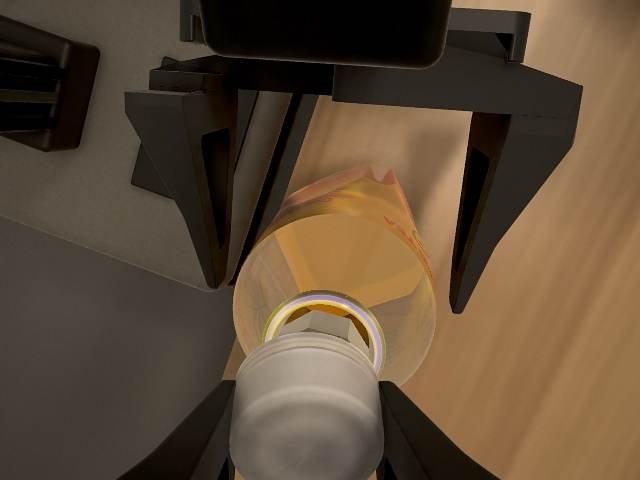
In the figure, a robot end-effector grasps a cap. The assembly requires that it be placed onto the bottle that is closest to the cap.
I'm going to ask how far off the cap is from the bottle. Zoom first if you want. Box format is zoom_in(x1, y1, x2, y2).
zoom_in(180, 200, 460, 480)
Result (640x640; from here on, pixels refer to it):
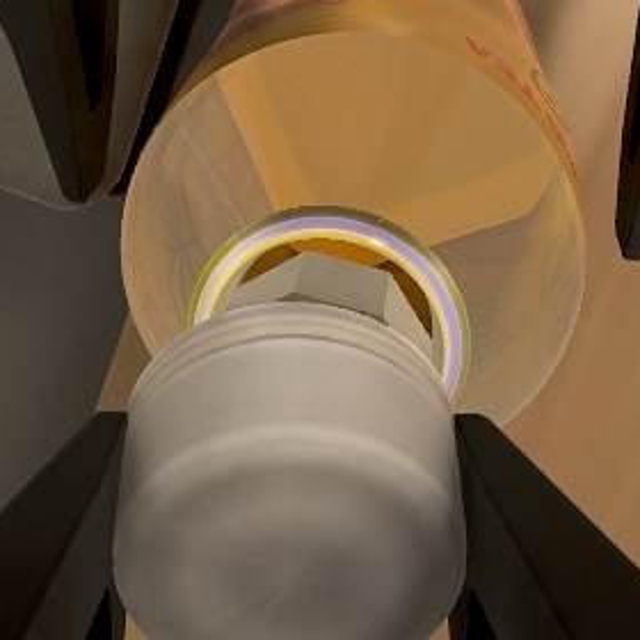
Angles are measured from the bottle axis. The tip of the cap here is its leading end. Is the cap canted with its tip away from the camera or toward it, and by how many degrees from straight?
Tip toward the camera, 12°
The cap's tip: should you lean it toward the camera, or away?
away
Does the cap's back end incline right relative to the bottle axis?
yes
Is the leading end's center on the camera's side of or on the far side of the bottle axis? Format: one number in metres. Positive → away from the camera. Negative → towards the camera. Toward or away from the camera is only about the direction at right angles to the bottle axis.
-0.0030
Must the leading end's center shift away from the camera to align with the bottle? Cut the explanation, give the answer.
yes
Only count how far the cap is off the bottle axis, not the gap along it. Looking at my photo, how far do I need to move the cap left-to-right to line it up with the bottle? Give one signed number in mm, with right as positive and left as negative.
+1.1 mm
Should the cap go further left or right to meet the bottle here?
right
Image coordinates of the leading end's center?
x=290, y=437
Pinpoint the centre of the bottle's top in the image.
x=310, y=404
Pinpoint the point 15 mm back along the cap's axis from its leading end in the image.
x=290, y=567
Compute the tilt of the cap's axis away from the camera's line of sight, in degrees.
42 degrees
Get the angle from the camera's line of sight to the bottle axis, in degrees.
27 degrees
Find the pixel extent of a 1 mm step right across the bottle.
9.9
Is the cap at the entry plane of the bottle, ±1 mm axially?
no
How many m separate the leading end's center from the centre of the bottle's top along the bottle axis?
0.0131 m
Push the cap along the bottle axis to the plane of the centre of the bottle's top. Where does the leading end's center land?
x=307, y=374
